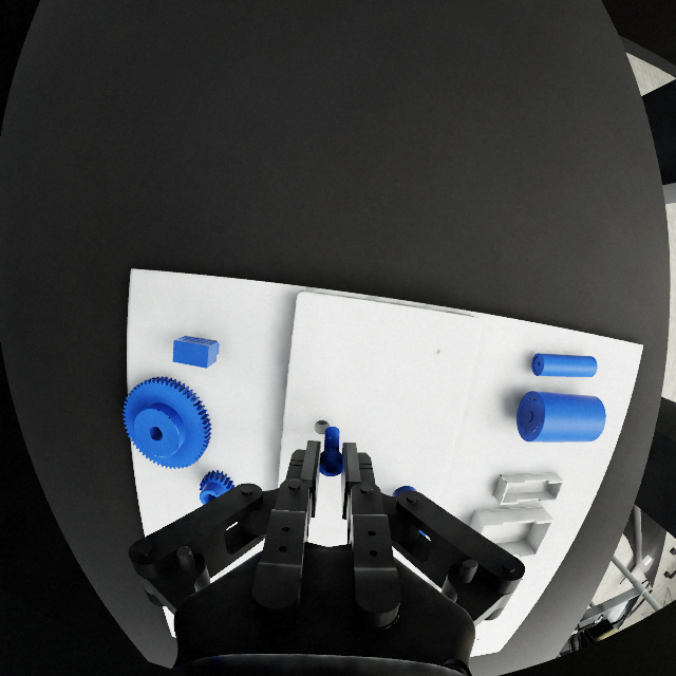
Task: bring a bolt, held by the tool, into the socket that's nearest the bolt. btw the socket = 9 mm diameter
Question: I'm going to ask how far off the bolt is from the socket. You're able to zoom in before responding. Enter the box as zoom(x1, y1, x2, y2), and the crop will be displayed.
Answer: zoom(280, 400, 390, 510)
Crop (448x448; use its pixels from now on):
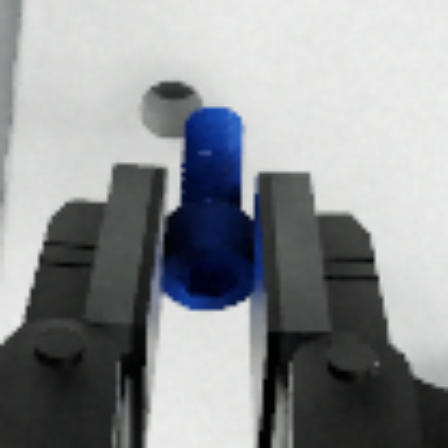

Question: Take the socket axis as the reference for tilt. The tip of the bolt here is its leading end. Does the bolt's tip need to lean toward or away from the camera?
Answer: It needs to lean away from the camera.

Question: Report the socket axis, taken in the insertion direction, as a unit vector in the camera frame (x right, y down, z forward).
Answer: [-0.01, -0.16, 0.99]

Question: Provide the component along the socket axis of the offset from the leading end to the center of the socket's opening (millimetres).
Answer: 4.7 mm

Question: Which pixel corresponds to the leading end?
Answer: (214, 126)

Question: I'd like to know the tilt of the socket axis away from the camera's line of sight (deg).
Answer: 24.2°

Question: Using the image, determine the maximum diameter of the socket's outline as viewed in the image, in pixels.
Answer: 64 px

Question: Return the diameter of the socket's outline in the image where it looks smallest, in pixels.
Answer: 57 px

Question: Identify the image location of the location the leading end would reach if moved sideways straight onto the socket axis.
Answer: (170, 124)

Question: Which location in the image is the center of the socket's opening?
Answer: (171, 110)

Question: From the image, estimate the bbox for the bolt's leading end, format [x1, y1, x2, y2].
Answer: [184, 104, 244, 147]

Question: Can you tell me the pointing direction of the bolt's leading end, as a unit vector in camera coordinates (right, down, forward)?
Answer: [0.02, -0.47, 0.88]

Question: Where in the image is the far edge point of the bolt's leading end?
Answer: (213, 147)

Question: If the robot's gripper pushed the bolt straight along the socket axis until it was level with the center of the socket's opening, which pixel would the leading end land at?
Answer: (214, 112)
